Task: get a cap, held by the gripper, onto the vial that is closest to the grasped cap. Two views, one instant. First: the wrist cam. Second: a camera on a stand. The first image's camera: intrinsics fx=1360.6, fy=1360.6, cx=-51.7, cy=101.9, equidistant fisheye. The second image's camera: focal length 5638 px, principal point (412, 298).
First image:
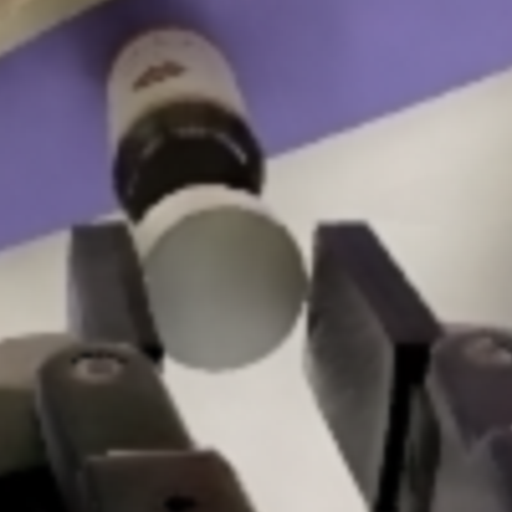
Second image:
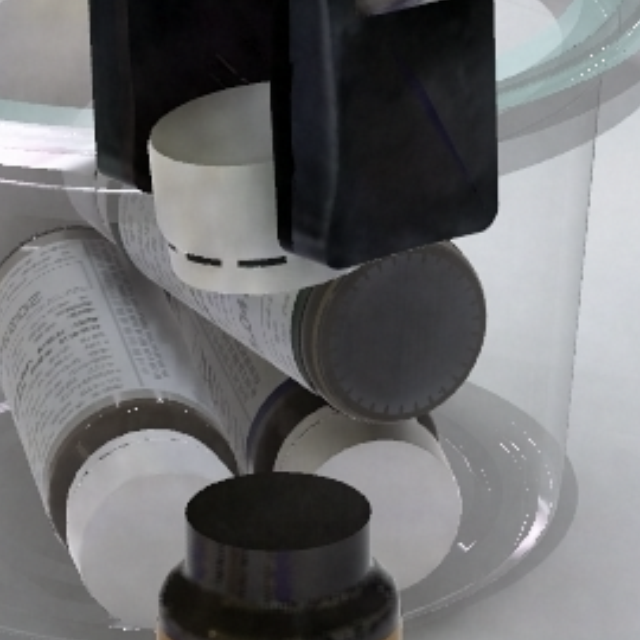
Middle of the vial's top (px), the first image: (193, 194)
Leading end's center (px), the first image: (205, 262)
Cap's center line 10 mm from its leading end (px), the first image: (218, 283)
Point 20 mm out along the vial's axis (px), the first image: (203, 242)
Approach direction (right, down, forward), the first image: [0.10, -0.26, 0.96]
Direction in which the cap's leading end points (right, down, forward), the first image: [0.03, -0.14, 0.99]
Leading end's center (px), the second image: (278, 250)
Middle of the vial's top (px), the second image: (278, 510)
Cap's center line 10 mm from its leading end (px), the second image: (263, 154)
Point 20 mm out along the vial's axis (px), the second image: (277, 321)
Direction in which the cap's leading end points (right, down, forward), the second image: [0.13, 0.91, 0.39]
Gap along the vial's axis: 27.5 mm
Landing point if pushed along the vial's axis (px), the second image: (278, 511)
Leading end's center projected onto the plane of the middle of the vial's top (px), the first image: (191, 193)

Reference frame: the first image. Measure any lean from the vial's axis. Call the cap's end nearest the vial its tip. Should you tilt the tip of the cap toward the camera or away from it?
toward
